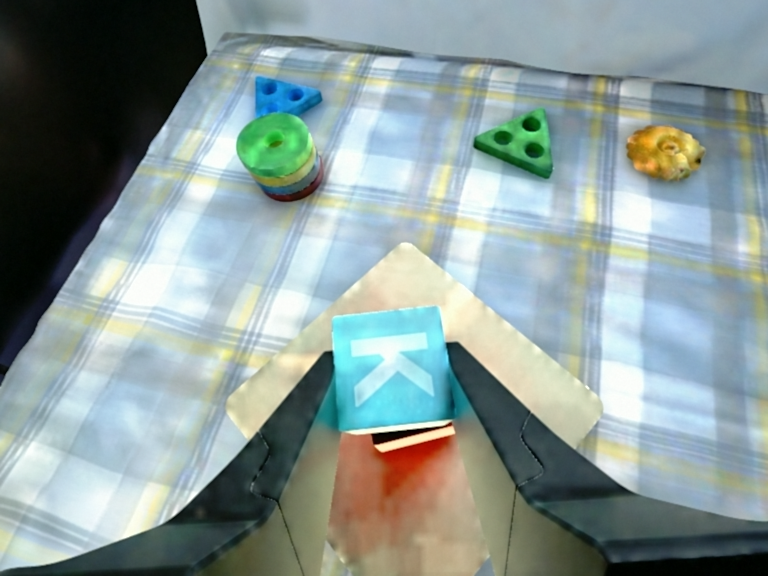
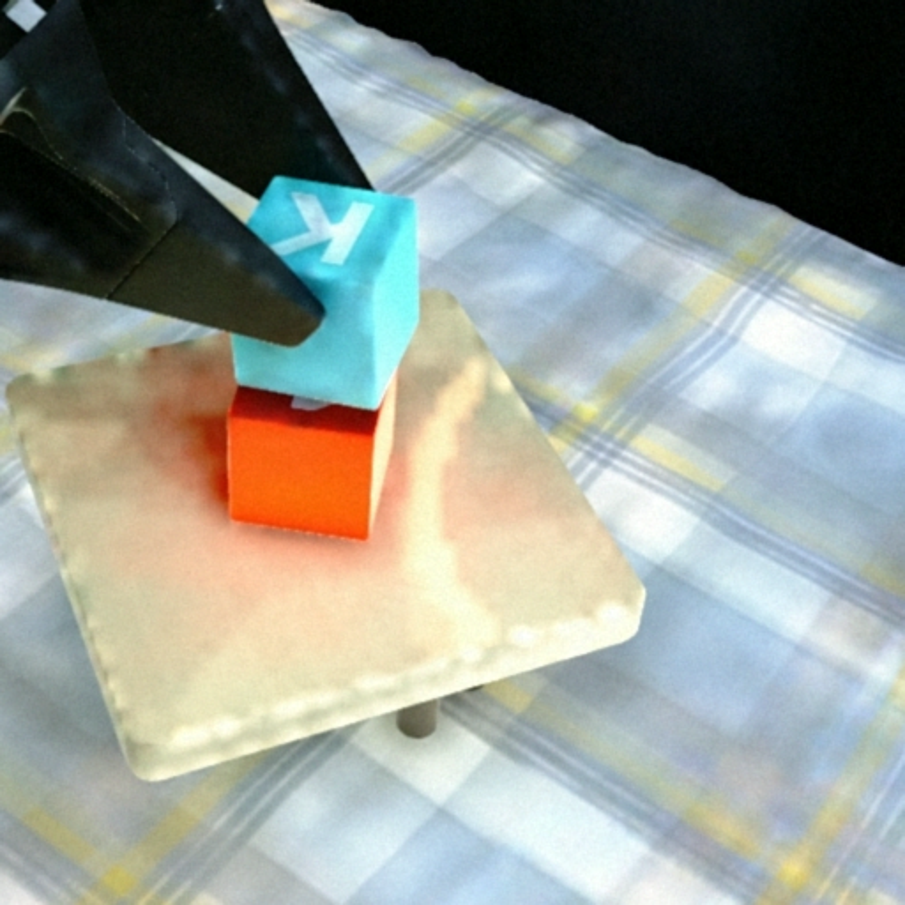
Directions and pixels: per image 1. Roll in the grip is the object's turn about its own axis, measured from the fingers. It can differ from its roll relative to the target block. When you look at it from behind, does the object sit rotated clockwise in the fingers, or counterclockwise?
counterclockwise
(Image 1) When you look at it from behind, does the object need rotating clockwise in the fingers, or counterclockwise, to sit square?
clockwise
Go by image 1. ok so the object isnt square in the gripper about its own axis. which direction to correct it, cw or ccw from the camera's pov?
cw
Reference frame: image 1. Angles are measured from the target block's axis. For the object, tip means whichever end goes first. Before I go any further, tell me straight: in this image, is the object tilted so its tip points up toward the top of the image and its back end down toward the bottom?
Yes
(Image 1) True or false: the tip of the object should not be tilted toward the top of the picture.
True
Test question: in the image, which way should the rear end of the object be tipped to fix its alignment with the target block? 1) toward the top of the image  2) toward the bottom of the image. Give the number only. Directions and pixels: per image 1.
1
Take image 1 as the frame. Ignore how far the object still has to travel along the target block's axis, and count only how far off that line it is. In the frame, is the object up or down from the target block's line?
It's up from the line in the frame.
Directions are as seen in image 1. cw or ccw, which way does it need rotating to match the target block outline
ccw
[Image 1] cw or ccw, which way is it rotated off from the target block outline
cw
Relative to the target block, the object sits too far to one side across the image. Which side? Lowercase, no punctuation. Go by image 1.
left
